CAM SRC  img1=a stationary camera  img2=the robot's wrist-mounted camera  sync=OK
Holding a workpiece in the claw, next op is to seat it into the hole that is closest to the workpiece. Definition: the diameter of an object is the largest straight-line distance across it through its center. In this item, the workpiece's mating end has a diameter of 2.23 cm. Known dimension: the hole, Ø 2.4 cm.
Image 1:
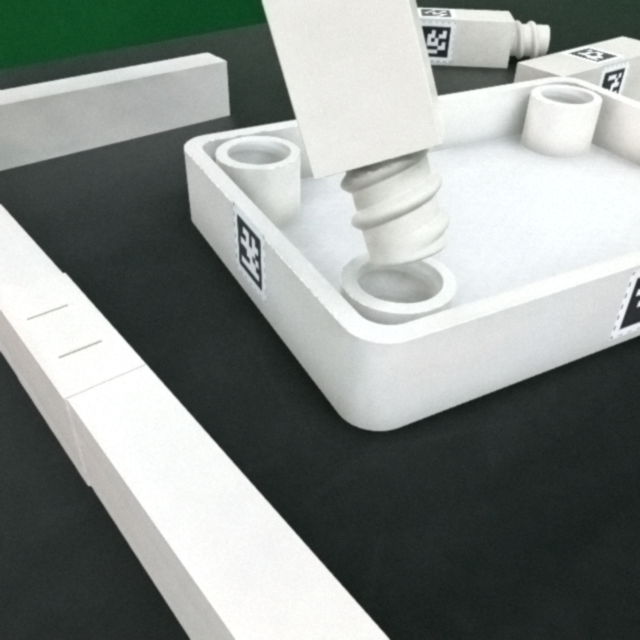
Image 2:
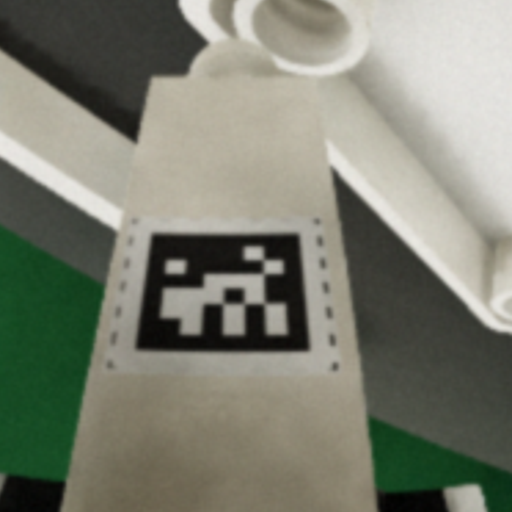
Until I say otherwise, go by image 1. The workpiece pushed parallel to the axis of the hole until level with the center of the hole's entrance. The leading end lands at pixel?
(404, 303)
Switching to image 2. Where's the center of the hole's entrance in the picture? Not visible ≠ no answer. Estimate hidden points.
(301, 30)
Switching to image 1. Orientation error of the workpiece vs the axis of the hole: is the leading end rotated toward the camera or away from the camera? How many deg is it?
toward, 17 degrees
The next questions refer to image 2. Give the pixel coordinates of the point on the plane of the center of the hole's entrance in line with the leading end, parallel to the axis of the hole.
(252, 28)
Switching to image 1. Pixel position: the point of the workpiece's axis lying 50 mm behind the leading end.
(357, 53)
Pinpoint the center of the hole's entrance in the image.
(399, 278)
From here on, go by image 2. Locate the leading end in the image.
(234, 76)
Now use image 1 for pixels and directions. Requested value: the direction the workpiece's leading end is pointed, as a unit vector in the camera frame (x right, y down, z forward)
[0.28, 0.92, 0.28]
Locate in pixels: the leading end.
(409, 254)
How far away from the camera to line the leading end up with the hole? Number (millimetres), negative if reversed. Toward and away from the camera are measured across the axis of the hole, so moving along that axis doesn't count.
12.0
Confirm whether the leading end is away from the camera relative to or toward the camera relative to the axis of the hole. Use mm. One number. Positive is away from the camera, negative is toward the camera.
-12.0
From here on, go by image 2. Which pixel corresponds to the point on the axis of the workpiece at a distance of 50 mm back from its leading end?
(231, 228)
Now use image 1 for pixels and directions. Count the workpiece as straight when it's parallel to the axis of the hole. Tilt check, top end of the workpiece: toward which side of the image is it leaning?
Left
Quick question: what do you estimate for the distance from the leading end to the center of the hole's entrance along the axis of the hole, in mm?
15.2 mm
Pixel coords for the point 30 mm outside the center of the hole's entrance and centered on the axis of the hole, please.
(410, 180)
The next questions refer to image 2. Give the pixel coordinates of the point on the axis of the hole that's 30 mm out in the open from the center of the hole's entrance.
(270, 134)
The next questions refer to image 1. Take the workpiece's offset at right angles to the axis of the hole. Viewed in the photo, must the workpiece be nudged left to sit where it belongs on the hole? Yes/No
Yes
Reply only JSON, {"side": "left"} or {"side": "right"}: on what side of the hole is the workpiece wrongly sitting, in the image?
{"side": "right"}
